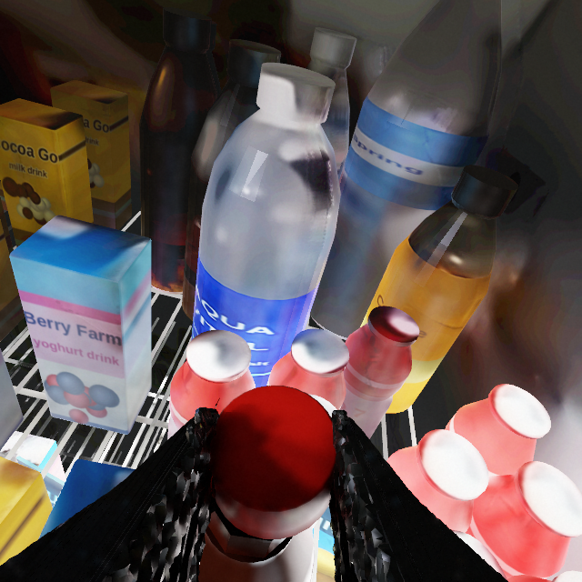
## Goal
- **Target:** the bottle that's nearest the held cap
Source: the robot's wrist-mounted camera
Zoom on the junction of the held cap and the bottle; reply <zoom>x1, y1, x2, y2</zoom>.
<zoom>170, 350, 390, 570</zoom>
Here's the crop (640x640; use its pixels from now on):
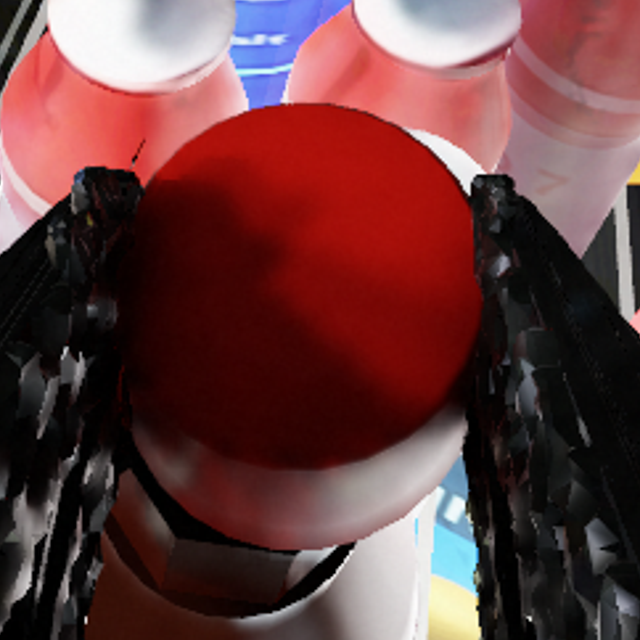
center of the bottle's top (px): (253, 396)
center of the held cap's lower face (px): (303, 344)
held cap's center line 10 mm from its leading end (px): (303, 294)
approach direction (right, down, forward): [-0.21, 0.76, 0.61]
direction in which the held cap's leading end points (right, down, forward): [-0.03, 0.71, 0.71]
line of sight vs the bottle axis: 26°
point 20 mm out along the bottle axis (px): (295, 273)
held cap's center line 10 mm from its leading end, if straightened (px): (326, 283)
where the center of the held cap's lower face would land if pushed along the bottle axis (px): (291, 374)

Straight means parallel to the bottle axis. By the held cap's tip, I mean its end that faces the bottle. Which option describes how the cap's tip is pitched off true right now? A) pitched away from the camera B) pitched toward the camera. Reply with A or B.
A

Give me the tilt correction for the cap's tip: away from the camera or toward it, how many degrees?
Toward the camera, 9°

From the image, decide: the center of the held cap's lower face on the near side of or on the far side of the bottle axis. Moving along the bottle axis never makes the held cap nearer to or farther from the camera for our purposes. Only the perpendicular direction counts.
far side

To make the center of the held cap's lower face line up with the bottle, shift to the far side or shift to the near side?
near side

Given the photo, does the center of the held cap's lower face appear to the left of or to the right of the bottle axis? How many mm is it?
2 mm right

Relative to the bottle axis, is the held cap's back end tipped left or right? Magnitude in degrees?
8° left

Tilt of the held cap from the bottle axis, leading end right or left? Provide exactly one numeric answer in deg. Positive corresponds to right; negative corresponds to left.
8
